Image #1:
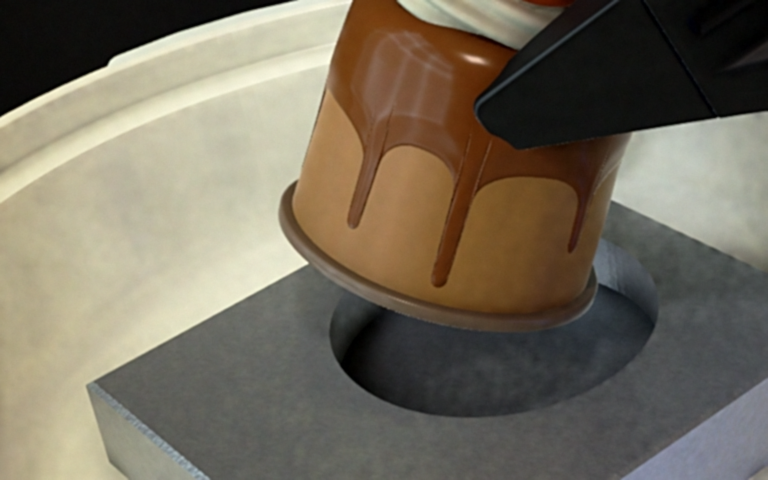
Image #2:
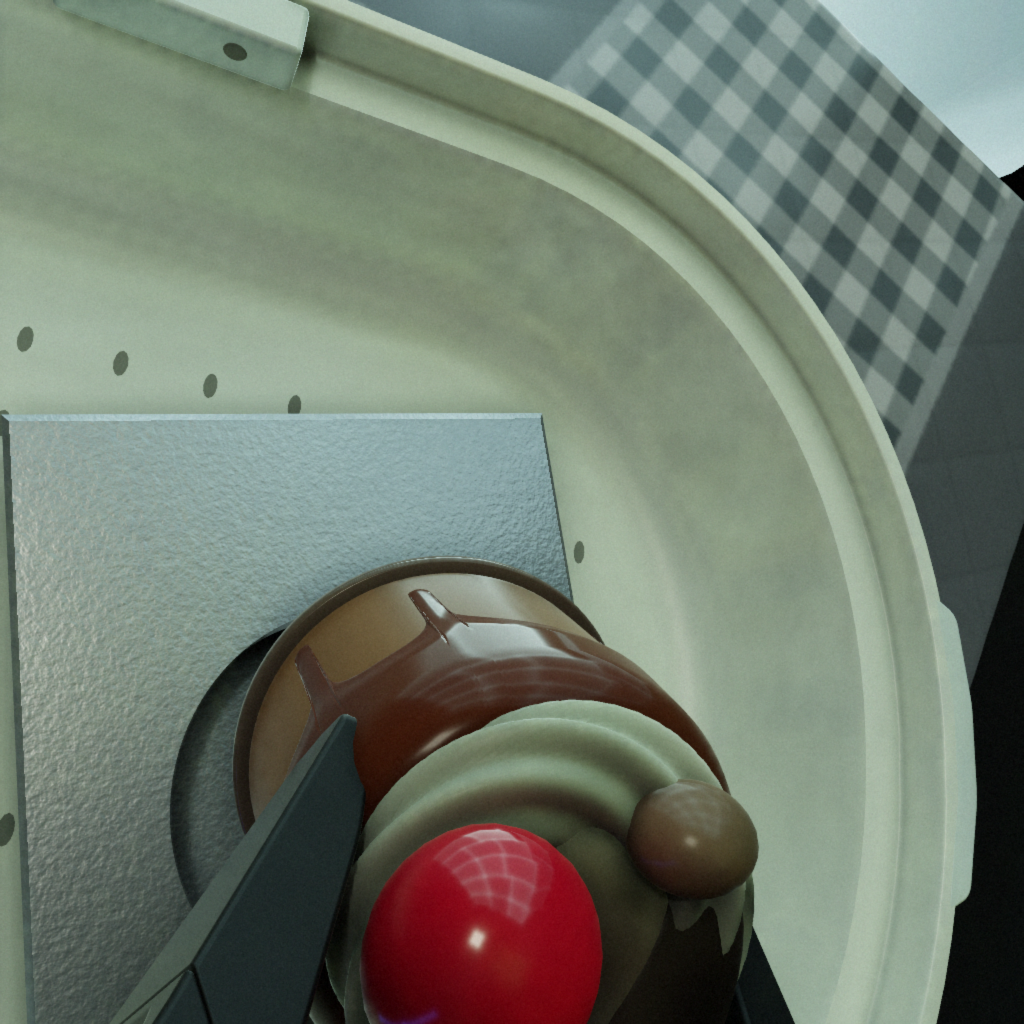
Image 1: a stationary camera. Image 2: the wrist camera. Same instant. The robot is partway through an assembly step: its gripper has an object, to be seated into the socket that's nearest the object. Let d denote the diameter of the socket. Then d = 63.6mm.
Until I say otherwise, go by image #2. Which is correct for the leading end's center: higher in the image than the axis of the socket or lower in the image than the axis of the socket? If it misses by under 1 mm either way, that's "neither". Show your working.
Leading end at (437, 747), socket at (373, 794)
Gap along the axis ≈ 14.1 mm
Pushed straight in, it lands at (409, 751)
Its miss has a component of 39.0 px up in the image
Scale that way ≈ 6.16 px/mm
Offset = 39.0 / 6.16 = 6.3 mm
Final answer: Higher
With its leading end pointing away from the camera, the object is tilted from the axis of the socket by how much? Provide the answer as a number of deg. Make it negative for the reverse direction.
7
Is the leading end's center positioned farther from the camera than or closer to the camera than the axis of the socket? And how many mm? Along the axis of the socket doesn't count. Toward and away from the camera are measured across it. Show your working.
Image #2: leading end at (437, 747), socket at (373, 794)
Image #1: leading end at (435, 252), socket at (492, 312)
Let g be the gap along the axis, d the offset away from image #2's camera, and s the offset downward in image #2
s ≈ -6.3 mm
In image #2 it looks 9.9 mm out along the axis: 0.28 g + 0.96 d + 0.06 s = 9.9
In image #1 it looks 12.8 mm out along the axis: 0.82 g + 0.48 d + 0.31 s = 12.8
Solving: g = 14.1 mm, d = 6.6 mm
Final answer: 6.6 mm farther
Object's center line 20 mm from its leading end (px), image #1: (462, 157)
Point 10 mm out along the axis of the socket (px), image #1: (486, 269)
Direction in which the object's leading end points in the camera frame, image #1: [-0.24, 0.88, 0.41]
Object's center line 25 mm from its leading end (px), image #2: (481, 813)
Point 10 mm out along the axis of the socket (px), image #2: (391, 794)
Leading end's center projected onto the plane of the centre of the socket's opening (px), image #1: (445, 312)
